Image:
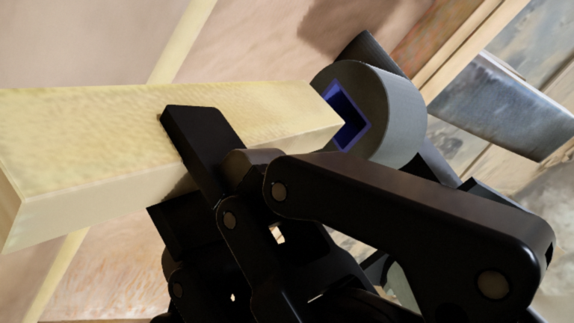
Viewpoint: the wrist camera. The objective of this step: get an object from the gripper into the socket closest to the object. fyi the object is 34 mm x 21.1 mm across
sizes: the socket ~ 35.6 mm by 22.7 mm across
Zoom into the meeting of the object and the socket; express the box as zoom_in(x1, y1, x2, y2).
zoom_in(170, 0, 430, 260)
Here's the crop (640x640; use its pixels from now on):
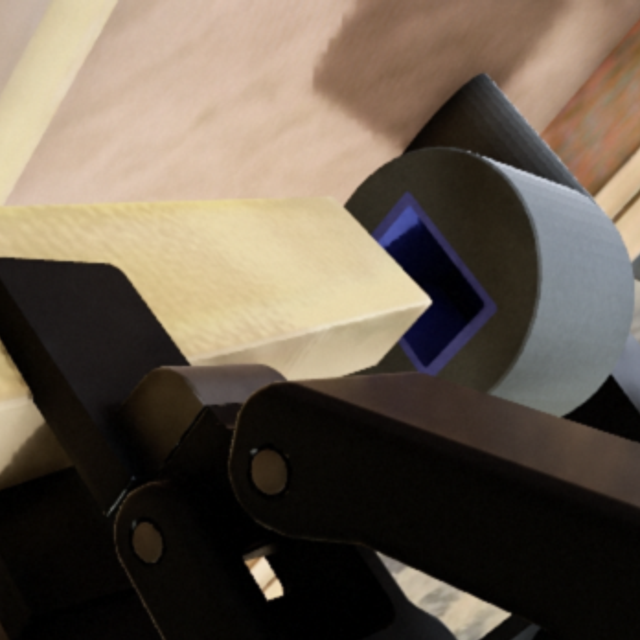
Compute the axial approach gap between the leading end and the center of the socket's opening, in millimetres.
29
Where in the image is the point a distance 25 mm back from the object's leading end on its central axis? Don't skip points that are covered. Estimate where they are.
(296,291)
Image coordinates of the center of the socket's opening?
(417,285)
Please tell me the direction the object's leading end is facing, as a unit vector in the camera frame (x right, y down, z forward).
[0.53, -0.18, 0.83]
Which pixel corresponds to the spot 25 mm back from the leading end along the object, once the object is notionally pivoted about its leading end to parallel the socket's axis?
(276,267)
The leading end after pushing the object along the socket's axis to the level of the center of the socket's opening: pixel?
(430,294)
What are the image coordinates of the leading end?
(354,280)
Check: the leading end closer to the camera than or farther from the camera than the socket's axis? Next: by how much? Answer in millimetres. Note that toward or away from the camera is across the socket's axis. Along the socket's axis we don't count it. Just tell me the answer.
5 mm closer
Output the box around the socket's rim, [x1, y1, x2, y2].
[355, 204, 485, 368]
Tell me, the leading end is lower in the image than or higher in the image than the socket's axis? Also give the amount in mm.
2 mm lower
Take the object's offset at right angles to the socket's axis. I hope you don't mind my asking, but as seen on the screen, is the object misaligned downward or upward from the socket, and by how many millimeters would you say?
Downward, 2 mm
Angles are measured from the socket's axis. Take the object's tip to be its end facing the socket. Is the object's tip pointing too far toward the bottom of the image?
No
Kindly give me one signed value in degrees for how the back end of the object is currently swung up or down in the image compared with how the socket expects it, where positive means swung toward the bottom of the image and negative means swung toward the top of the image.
+9°
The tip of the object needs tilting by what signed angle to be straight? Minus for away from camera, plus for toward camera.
+14°
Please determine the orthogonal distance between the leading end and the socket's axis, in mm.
5
